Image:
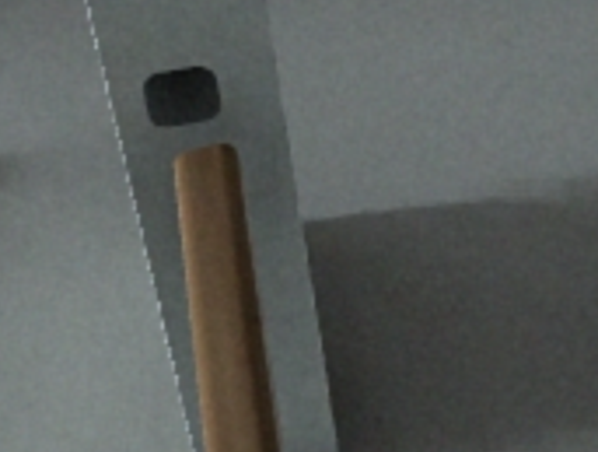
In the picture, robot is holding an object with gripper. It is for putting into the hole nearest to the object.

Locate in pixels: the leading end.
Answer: [208, 164]
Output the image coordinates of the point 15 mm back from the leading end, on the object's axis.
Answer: [222, 269]
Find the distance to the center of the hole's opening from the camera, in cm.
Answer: 22.6 cm
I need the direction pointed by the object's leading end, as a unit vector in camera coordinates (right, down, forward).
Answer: [-0.12, -0.70, 0.71]
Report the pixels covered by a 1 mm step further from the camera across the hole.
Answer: 7.0
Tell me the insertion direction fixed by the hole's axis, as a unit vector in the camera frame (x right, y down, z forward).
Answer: [-0.13, -0.69, 0.71]
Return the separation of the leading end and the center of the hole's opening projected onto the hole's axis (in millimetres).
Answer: 7.1 mm
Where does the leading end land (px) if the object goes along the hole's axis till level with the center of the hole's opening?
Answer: [202, 119]
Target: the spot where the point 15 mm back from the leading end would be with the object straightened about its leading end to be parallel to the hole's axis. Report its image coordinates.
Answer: [224, 268]
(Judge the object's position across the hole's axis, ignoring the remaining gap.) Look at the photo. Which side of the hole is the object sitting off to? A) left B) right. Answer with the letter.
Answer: B
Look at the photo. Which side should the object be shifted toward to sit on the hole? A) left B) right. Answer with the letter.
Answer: A
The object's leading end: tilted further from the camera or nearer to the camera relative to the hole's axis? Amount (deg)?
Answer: Nearer, 0.4 deg
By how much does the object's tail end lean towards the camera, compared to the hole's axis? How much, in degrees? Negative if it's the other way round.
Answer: -0.4
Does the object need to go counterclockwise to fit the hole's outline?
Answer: No
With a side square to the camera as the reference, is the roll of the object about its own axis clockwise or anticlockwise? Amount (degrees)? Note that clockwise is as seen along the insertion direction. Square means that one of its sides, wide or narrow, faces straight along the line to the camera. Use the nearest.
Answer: Anticlockwise, 9.3 deg
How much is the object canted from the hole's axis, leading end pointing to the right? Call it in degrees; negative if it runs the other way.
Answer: 0.8
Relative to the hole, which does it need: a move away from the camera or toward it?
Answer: toward
